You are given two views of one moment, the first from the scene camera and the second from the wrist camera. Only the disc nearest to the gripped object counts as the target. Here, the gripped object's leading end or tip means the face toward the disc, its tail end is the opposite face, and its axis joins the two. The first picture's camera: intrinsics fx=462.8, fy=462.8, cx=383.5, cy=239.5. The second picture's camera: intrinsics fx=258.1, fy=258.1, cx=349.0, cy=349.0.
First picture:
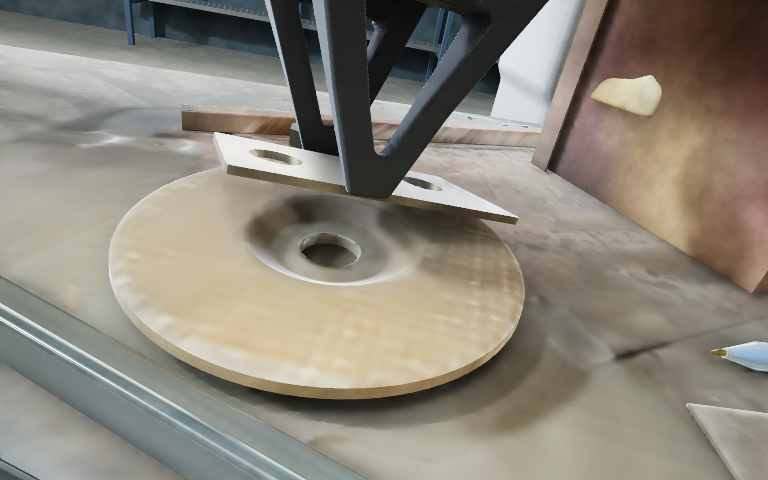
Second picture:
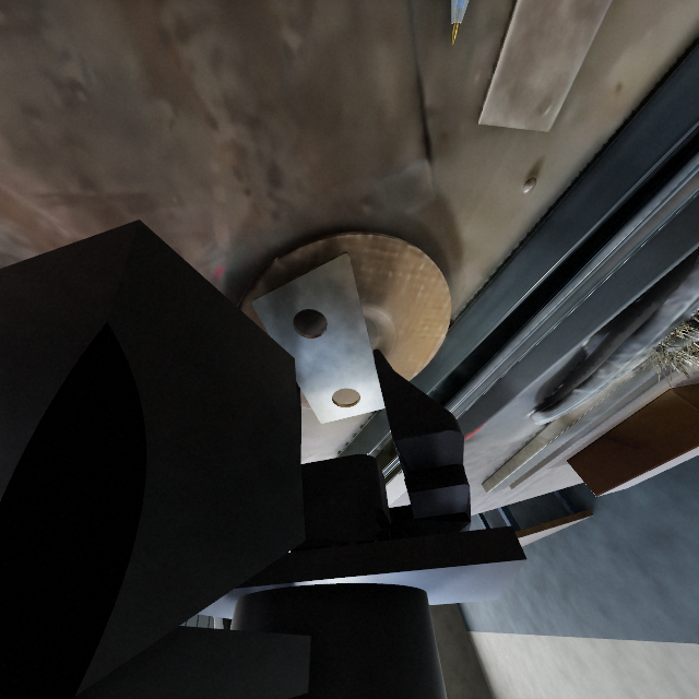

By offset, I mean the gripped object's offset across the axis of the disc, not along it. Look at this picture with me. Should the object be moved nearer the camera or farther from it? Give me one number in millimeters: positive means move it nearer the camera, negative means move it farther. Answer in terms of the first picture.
+15.2 mm

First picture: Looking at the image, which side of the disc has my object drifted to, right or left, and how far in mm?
Right, 9.0 mm

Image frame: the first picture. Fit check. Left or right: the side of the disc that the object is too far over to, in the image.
Right

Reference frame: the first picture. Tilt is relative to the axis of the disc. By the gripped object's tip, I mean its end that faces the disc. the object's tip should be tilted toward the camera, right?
no

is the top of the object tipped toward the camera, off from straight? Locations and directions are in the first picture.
no

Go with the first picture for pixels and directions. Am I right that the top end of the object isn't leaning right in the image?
No

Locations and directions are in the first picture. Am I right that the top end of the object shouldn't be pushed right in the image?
Yes

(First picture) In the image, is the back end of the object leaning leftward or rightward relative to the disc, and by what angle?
Rightward, 5°
